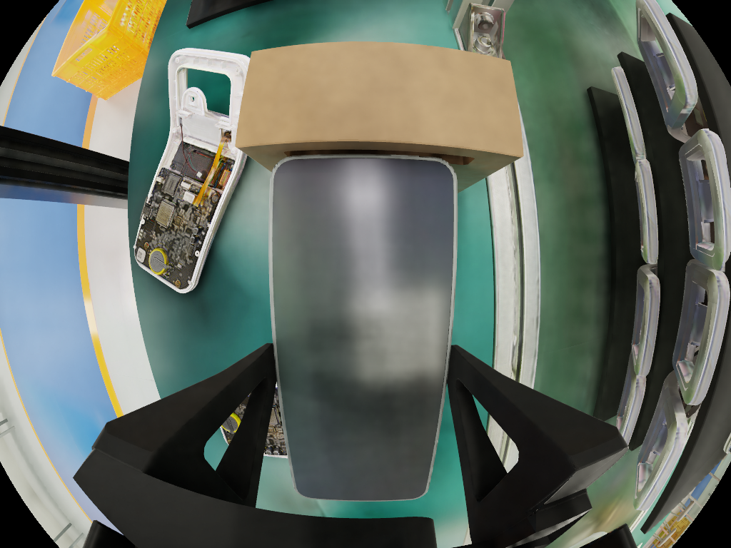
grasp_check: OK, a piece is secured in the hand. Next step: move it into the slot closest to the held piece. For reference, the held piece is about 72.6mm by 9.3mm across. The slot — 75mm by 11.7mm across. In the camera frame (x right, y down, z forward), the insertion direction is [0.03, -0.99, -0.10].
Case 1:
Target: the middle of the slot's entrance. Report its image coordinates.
(379, 154)
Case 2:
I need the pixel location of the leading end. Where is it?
(363, 156)
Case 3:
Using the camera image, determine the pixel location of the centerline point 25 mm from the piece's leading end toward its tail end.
(363, 219)
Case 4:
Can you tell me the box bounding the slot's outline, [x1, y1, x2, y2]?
[282, 151, 475, 165]
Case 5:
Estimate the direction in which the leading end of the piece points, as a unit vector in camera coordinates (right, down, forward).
[0.01, -0.99, -0.11]
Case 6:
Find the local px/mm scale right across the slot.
2.5
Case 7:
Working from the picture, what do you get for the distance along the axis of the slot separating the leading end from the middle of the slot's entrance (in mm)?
1.2
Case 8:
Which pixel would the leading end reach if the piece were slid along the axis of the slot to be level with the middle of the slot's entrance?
(363, 154)
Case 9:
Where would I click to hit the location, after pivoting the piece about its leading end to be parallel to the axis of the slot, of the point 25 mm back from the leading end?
(362, 219)
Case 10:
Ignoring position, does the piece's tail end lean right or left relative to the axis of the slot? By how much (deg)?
1° right
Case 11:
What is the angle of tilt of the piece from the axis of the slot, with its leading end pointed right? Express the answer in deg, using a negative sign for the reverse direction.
-1
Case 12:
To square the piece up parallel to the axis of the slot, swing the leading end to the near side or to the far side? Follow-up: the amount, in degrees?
1° to the far side
